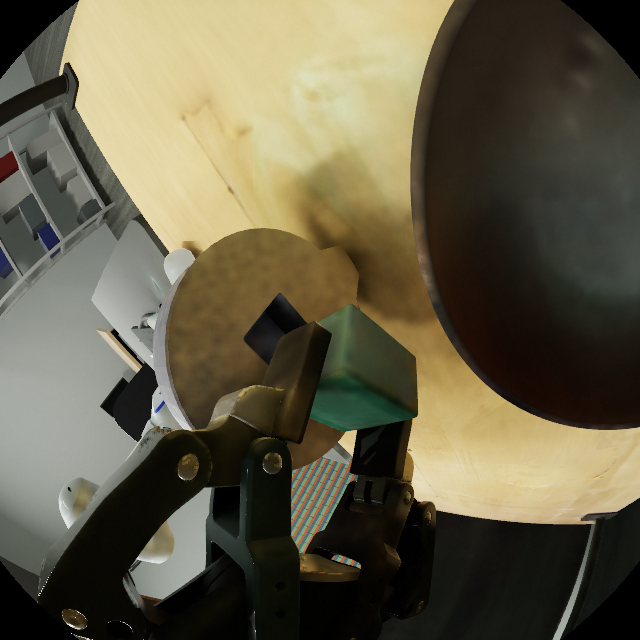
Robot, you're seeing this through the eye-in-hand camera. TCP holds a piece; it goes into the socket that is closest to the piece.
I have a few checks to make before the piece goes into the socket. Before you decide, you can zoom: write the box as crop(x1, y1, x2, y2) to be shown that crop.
crop(140, 240, 490, 590)
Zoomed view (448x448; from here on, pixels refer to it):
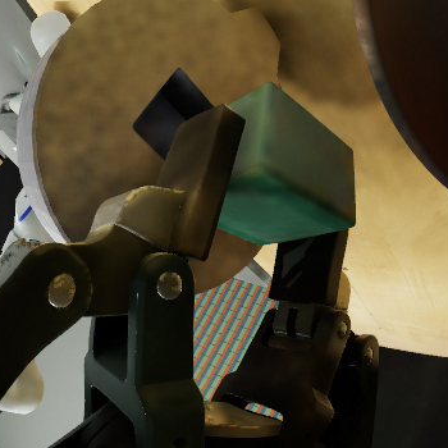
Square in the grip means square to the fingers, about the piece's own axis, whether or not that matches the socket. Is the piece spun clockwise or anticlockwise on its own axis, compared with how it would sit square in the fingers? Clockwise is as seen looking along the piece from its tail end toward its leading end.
Anticlockwise
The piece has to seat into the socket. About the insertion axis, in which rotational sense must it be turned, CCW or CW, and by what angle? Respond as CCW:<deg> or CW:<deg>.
CW:12
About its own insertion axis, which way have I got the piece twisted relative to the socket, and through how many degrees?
Counterclockwise, through 12 degrees.
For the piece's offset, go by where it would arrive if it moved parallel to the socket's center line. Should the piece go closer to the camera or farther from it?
Farther
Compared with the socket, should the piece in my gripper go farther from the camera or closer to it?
It should go farther from the camera.
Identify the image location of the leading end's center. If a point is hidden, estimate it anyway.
(222, 191)
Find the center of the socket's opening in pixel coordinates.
(196, 137)
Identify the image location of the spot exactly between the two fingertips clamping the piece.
(271, 154)
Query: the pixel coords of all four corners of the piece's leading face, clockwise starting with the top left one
(182, 129), (267, 180), (259, 247), (161, 204)
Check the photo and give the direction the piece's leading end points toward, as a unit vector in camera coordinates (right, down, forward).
[-0.68, 0.39, 0.62]
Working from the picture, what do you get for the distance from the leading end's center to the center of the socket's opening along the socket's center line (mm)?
15.0
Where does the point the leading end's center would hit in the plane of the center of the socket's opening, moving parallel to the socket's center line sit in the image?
(193, 189)
